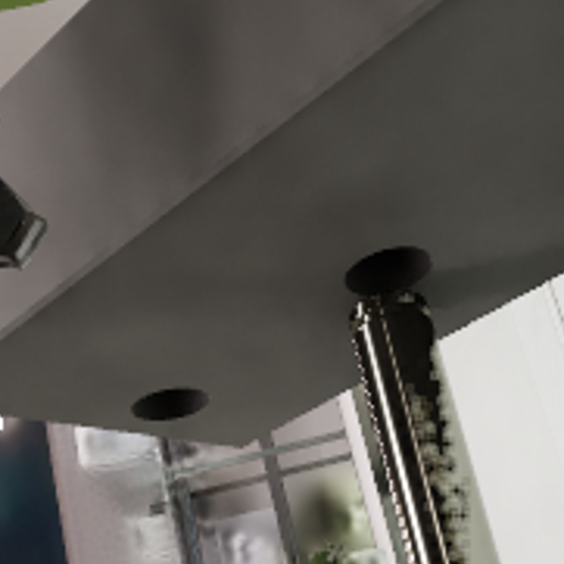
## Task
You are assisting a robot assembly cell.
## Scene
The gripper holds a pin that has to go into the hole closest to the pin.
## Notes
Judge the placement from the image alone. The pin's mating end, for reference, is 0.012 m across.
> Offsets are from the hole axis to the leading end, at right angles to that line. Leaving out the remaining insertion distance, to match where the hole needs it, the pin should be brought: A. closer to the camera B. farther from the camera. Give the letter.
A
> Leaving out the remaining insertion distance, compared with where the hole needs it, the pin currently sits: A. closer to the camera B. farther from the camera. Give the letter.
B
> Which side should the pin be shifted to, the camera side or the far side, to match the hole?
The camera side, 8.1 mm.
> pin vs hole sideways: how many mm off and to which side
1.8 mm, left
